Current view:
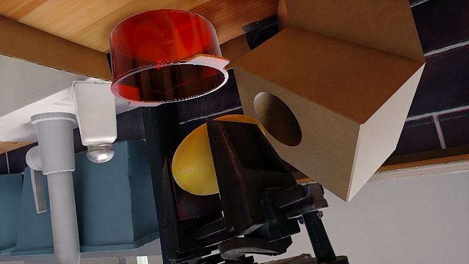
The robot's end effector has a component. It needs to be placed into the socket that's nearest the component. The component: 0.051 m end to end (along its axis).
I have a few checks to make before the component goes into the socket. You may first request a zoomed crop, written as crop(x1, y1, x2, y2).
crop(120, 10, 310, 200)
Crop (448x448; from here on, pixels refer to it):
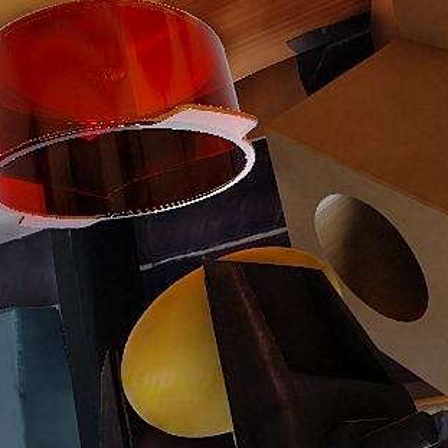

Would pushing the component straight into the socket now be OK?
Not yet. Tilt the component's rear end 6° down in the image and 3° closer to the camera, pivoting on its leading end. Shift the component 2.7 mm down in the image. Then push it straight in.

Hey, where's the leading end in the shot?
[329, 276]

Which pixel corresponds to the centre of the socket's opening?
[368, 260]

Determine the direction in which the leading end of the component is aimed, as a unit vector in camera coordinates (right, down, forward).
[0.81, -0.51, 0.29]

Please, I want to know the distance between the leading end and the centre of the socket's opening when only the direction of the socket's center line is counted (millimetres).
10.1

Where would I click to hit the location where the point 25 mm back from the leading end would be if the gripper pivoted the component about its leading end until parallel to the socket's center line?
[246, 344]

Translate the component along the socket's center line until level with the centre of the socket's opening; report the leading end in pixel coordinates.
[360, 251]

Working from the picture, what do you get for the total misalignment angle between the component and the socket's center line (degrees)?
6
